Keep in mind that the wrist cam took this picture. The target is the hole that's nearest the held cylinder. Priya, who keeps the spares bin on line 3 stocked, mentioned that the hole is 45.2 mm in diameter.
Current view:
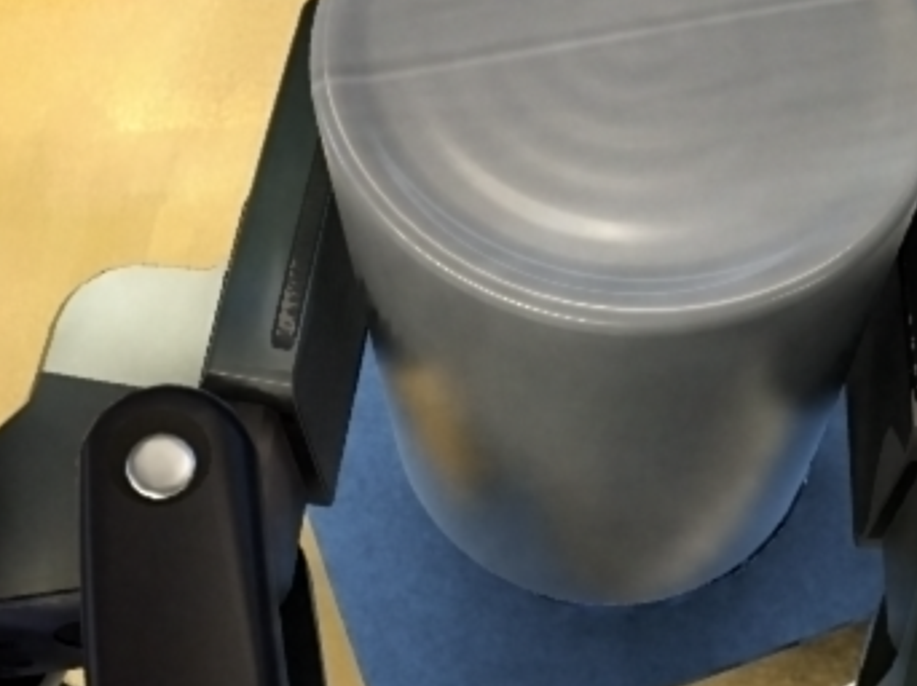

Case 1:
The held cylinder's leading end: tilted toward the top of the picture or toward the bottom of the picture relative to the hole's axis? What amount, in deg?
down, 19°

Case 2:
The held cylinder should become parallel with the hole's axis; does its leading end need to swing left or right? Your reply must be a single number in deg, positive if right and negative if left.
9

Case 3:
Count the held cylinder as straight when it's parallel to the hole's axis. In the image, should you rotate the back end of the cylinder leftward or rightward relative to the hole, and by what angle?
Leftward, 9°

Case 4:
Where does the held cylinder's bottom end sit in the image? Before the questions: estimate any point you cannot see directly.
[603, 405]

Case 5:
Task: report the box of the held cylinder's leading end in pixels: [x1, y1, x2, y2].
[394, 226, 811, 607]

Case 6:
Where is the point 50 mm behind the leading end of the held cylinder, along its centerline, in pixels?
[630, 138]

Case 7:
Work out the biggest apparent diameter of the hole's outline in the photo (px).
403 px

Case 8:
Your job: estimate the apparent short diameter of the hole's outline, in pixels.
394 px

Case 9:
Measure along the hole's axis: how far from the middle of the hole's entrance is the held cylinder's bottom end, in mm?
Unclear when looking along the axis: probably 0 to 17 mm. A side view would settle it.

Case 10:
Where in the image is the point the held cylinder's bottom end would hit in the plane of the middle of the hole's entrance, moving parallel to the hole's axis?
[614, 412]

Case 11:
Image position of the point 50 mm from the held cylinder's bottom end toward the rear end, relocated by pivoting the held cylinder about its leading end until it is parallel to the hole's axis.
[507, 347]
